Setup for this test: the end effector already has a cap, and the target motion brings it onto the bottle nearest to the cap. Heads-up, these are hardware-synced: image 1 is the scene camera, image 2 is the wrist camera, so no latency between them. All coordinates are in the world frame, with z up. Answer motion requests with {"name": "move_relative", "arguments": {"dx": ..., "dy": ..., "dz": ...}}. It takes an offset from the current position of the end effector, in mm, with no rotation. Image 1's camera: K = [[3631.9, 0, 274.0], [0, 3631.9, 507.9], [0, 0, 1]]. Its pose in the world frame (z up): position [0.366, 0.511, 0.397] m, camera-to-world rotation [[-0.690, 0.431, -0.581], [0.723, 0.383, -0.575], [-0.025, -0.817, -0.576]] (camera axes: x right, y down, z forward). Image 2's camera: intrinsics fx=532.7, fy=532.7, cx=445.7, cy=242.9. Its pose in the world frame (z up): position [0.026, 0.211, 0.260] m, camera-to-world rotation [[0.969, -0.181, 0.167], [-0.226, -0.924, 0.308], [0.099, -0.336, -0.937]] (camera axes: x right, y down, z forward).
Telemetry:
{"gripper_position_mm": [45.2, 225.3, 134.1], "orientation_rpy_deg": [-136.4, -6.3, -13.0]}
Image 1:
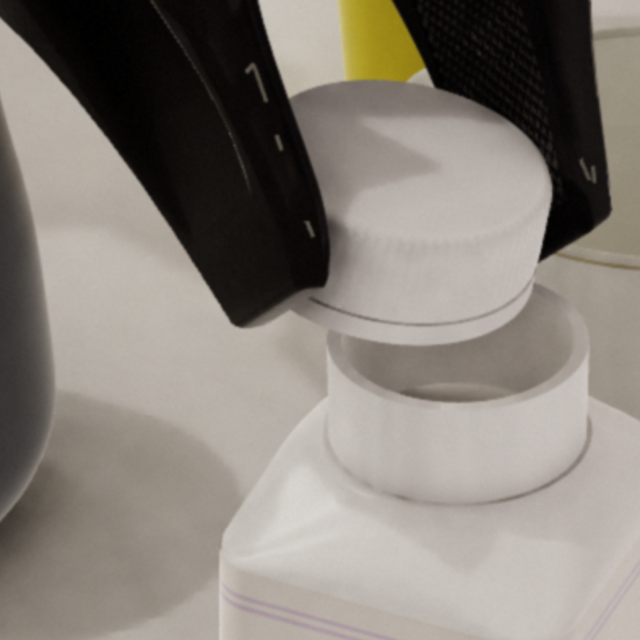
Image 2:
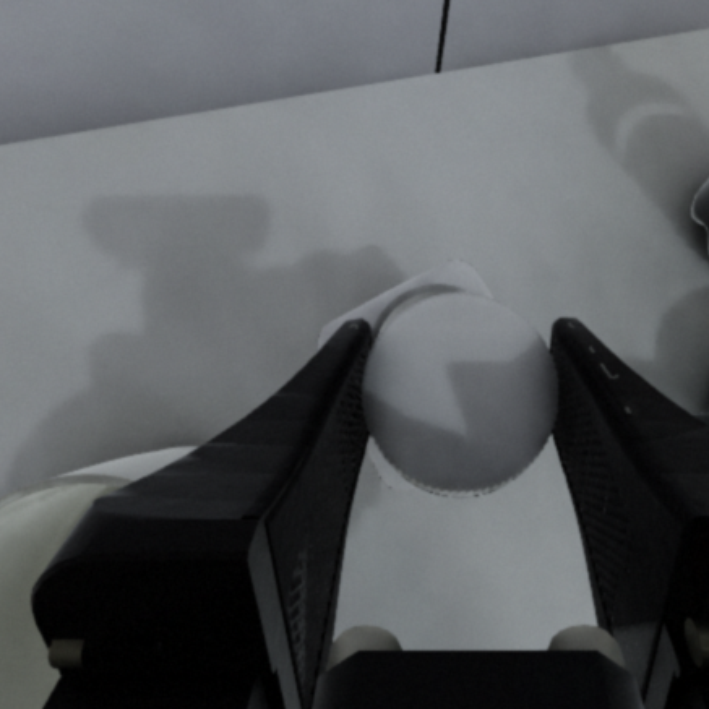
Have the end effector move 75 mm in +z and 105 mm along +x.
{"name": "move_relative", "arguments": {"dx": 105.0, "dy": 0.0, "dz": 75.0}}
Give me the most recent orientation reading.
[-136.4, -6.3, -13.0]
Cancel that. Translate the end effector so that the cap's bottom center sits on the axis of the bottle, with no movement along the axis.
{"name": "move_relative", "arguments": {"dx": -1.0, "dy": 12.5, "dz": 0.0}}
